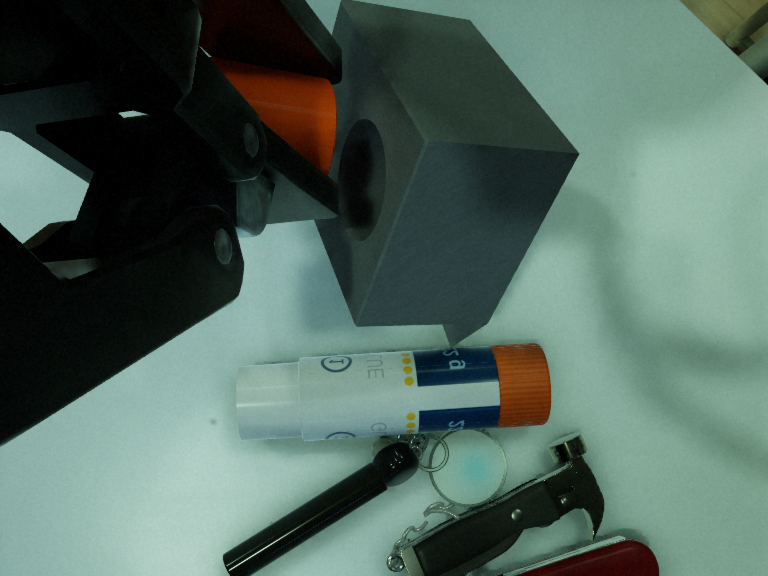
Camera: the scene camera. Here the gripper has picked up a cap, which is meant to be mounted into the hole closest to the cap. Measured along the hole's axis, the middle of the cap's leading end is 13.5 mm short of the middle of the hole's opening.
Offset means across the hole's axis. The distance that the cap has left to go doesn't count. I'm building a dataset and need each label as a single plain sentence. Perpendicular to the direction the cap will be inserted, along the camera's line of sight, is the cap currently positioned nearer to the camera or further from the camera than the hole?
It is positioned nearer to the camera.
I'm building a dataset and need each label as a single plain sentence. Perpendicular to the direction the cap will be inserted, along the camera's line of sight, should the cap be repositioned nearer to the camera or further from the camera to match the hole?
It should be repositioned further from the camera.
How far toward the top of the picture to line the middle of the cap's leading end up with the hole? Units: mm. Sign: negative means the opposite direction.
-8
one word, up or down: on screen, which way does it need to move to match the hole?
down
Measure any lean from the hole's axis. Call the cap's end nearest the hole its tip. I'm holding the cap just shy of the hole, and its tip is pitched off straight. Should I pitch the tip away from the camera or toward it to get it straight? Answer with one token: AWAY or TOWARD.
AWAY
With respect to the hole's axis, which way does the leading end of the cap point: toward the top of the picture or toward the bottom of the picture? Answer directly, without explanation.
Down
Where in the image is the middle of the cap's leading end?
[315, 142]
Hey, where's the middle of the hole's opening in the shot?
[360, 180]
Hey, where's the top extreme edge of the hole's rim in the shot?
[364, 118]
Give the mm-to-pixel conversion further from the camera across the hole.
1.7
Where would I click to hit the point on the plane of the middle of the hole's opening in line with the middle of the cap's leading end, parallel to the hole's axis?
[372, 147]
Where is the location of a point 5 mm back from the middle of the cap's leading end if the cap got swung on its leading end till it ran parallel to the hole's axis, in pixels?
[293, 140]
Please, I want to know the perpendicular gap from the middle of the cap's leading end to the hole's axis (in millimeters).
10
